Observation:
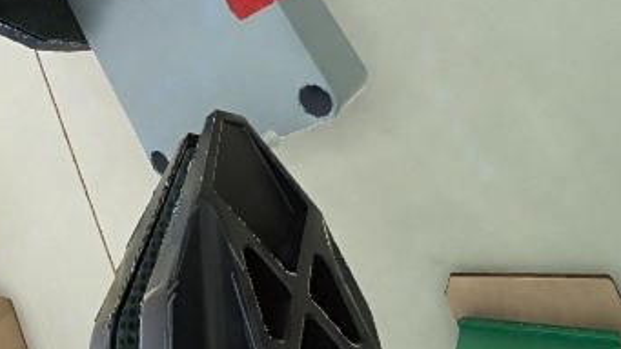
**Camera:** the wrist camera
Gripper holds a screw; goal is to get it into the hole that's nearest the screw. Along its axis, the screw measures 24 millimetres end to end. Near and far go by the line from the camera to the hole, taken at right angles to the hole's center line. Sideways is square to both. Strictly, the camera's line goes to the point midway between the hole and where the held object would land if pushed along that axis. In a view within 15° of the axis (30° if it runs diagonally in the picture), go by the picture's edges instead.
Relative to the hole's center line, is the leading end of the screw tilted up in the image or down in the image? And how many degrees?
Unclear from this view: somewhere between 18 degrees up and 24 degrees down. I'd look again from closer, or from another side.
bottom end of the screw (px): (271, 139)
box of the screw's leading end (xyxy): [262, 128, 281, 150]
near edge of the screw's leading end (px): (278, 132)
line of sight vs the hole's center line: 34 degrees
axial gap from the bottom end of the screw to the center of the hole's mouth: 21 mm
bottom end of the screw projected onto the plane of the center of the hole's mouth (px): (313, 99)
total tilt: 9 degrees
